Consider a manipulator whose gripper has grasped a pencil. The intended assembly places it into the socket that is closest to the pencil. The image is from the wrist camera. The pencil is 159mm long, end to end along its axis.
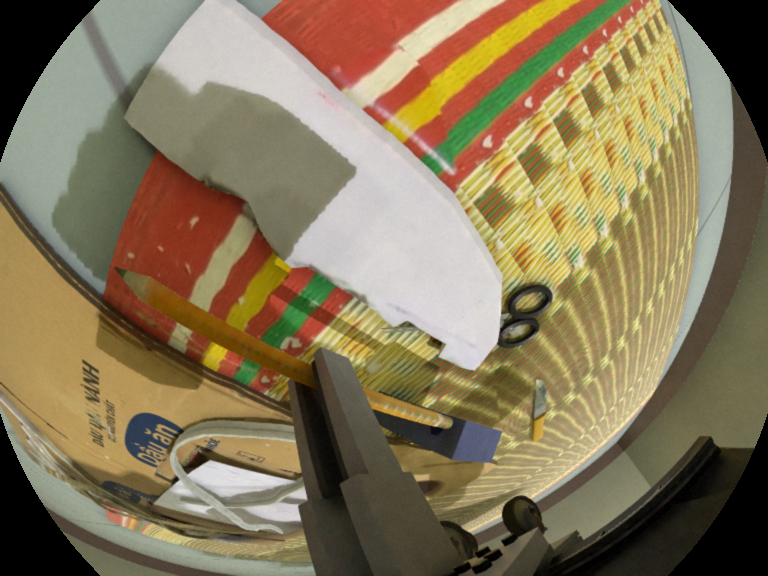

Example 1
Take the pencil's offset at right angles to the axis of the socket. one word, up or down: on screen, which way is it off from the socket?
up
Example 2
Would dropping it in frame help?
Yes
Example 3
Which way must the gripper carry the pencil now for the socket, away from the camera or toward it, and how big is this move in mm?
Away from the camera, 9 mm.
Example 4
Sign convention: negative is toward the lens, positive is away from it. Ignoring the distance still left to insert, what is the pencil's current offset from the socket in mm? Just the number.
-9
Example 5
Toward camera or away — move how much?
9 mm away from the camera.
